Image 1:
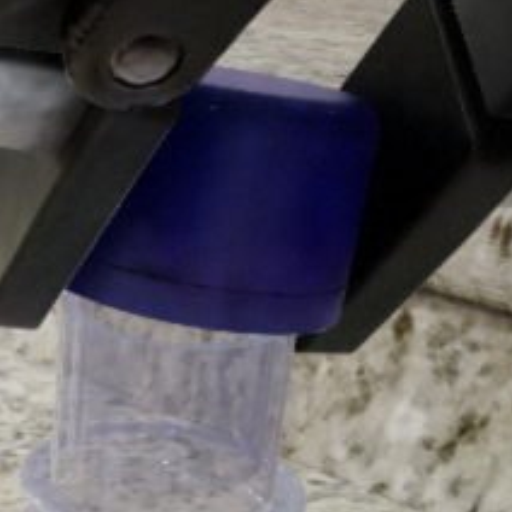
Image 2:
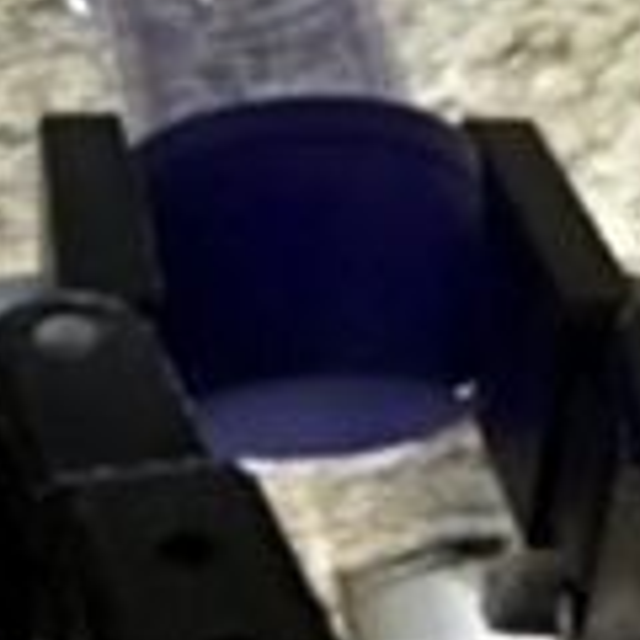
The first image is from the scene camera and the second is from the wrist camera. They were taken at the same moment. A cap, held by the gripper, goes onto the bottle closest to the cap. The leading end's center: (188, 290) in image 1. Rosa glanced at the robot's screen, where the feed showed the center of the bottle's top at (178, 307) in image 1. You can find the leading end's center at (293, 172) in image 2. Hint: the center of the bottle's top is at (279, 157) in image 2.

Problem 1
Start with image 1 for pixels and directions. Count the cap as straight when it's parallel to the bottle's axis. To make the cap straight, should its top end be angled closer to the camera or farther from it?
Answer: It should be angled closer to the camera.
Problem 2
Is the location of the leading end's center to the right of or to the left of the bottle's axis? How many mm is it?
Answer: 0.9 mm right
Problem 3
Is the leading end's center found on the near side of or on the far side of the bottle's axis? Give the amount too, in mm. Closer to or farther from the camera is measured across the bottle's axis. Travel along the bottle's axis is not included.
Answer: 2.5 mm to the near side
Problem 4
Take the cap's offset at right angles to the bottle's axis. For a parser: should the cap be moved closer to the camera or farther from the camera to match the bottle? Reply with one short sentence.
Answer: It should be moved farther from the camera.
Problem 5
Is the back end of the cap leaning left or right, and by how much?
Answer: Right, 5.5°
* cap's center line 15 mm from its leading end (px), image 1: (217, 147)
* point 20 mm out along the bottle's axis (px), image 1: (196, 120)
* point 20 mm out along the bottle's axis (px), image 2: (326, 372)
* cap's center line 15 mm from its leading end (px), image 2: (306, 340)
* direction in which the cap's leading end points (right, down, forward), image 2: [0.00, -0.91, 0.42]
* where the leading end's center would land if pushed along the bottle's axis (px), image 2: (286, 143)
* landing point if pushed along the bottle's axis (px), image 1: (185, 316)
